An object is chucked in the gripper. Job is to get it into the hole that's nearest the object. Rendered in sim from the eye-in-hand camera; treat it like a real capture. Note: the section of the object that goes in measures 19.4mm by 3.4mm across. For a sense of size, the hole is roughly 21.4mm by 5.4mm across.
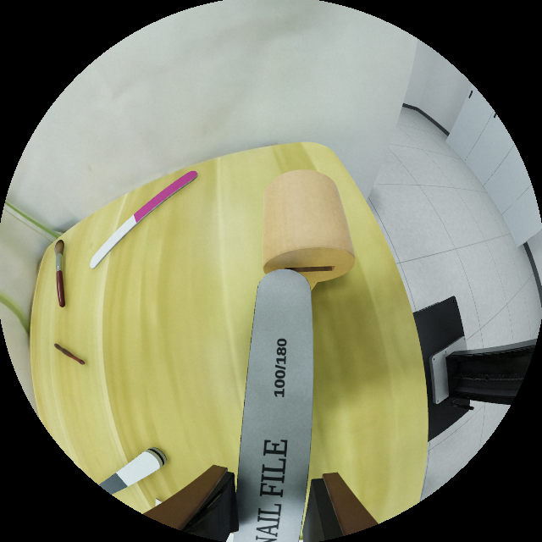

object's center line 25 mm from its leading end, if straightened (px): (286, 336)
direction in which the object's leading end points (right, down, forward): [0.07, -0.79, 0.61]

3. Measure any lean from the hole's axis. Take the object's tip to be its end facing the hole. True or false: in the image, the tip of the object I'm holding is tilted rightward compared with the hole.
True

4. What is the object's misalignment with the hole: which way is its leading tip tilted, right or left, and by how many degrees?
Right, 2 degrees
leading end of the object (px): (284, 271)
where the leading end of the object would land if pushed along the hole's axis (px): (284, 265)

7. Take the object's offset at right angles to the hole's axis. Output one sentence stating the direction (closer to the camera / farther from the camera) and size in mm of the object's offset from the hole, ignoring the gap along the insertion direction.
The object is 6 mm closer to the camera.
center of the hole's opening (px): (309, 269)
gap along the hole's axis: 2 mm

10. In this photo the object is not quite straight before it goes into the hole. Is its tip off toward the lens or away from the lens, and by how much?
Away from the lens, 16°

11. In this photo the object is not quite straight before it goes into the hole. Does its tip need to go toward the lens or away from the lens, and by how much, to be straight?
Toward the lens, 16°
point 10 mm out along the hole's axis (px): (311, 292)
